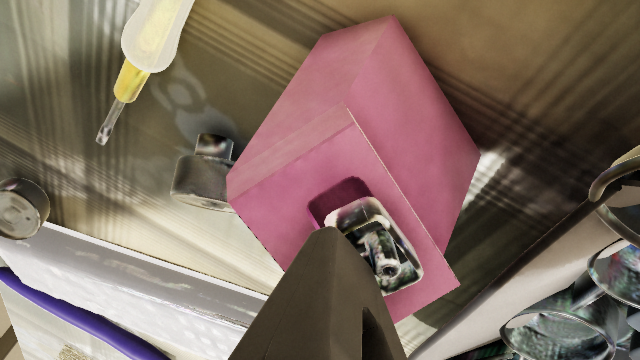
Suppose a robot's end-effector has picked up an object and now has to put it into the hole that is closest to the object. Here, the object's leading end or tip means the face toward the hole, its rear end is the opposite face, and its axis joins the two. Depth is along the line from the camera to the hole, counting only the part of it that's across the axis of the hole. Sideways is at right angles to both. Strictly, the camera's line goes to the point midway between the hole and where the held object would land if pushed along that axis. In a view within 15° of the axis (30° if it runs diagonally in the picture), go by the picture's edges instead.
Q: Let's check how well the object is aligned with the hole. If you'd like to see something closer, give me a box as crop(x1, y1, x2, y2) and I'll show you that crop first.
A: crop(280, 110, 490, 320)
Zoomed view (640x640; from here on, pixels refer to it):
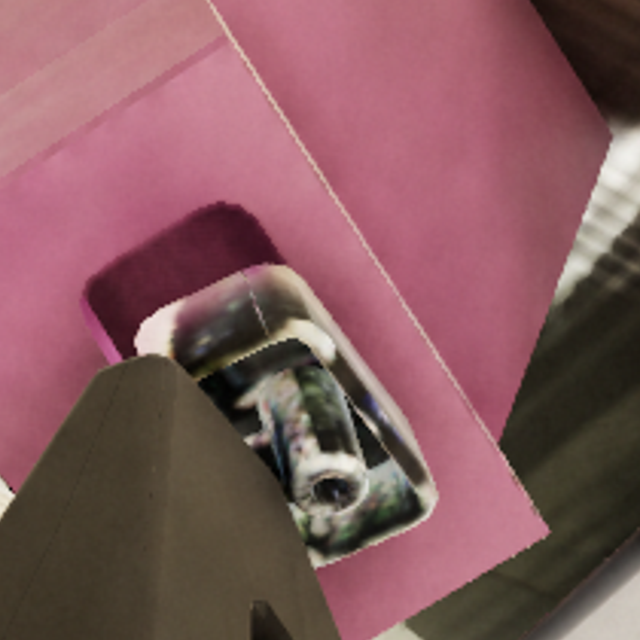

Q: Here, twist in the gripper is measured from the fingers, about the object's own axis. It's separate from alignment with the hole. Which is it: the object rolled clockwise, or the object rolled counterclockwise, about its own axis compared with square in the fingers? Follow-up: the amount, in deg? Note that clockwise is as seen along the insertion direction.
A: 0 degrees

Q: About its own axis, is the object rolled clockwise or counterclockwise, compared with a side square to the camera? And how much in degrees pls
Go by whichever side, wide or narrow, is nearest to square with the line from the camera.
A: 18 degrees counterclockwise

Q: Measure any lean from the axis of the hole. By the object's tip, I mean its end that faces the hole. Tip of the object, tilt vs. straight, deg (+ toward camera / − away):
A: 10°

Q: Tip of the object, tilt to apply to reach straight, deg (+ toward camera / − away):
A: -10°
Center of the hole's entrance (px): [226, 357]
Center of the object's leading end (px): [274, 379]
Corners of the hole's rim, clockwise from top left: [54, 297], [233, 183], [389, 415], [221, 518]
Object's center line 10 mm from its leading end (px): [302, 496]
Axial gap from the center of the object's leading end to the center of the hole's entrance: 4.1 mm
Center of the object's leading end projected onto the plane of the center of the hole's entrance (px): [260, 347]
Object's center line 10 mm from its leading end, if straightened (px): [313, 467]
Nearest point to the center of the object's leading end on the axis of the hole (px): [239, 390]
